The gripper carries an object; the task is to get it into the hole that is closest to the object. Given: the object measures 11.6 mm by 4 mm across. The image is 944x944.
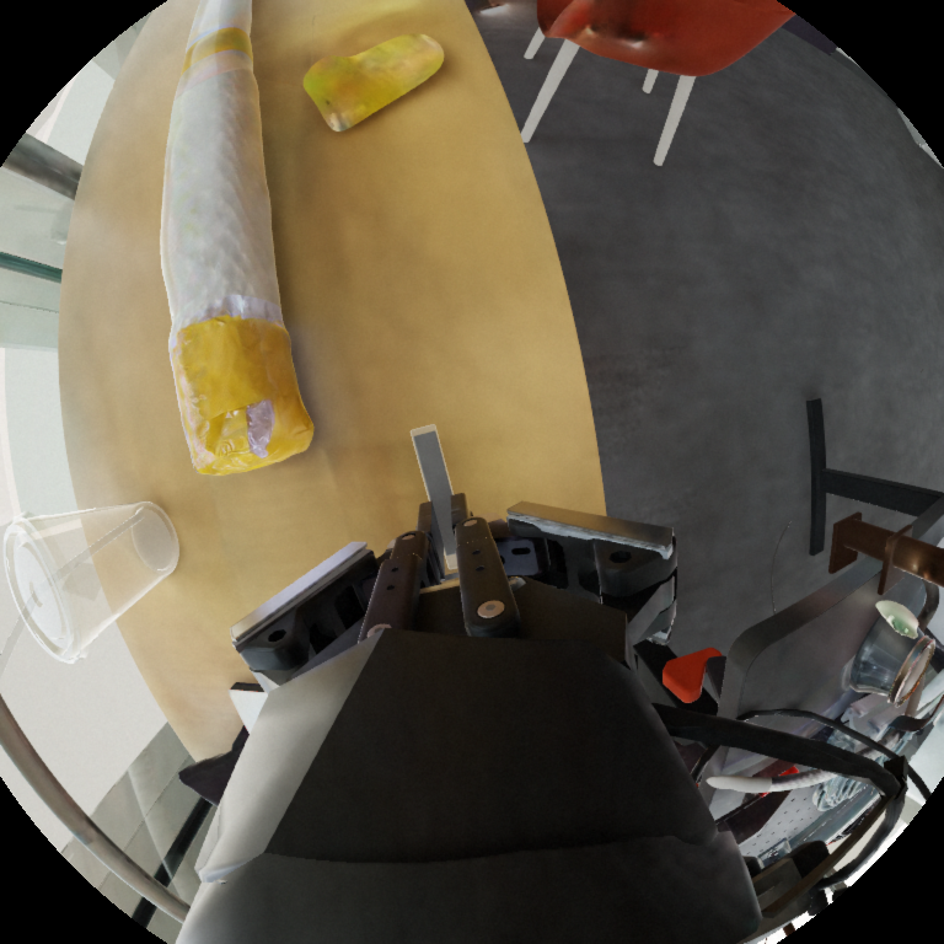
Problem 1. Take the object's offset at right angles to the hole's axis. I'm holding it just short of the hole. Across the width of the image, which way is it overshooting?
To the right.

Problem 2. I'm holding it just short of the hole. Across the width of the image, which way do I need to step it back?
To the left.

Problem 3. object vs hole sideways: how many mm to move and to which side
3.8 mm, left
